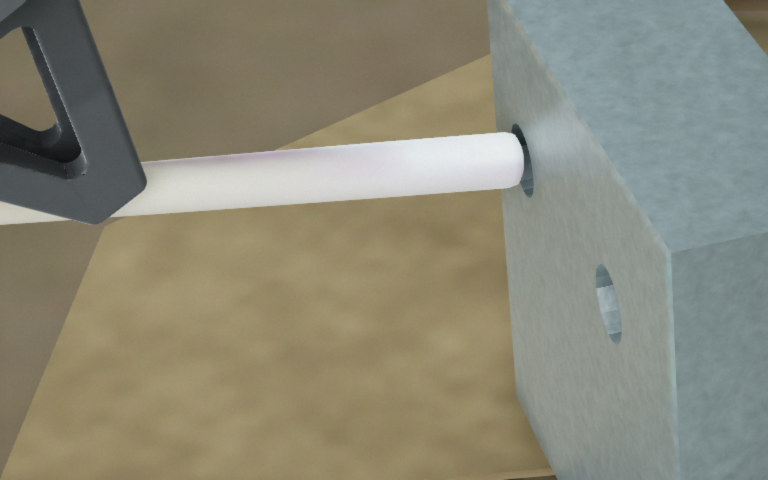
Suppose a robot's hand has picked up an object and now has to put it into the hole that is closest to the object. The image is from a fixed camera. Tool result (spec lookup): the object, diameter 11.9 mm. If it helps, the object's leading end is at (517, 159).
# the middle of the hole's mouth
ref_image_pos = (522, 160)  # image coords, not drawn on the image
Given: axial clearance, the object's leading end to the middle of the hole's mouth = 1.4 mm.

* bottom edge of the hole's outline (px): (530, 198)
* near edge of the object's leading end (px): (526, 157)
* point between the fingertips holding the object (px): (110, 191)
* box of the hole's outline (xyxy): [511, 123, 533, 197]
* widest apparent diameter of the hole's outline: 76 px
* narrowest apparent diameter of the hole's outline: 16 px
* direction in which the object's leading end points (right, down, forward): [0.96, -0.08, 0.27]
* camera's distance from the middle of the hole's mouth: 63.8 cm
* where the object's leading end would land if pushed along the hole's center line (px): (523, 158)

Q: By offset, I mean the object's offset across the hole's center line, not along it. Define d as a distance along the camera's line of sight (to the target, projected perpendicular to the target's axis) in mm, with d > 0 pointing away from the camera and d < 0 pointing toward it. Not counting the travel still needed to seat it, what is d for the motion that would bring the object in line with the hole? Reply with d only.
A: 1.8

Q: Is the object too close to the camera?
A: Yes.

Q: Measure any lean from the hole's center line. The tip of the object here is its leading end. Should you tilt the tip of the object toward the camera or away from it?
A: toward

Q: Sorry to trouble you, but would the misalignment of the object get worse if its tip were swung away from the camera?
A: Yes

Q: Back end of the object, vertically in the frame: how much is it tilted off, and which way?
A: 6.7°, up

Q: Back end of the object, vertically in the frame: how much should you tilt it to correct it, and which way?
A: 6.7°, down
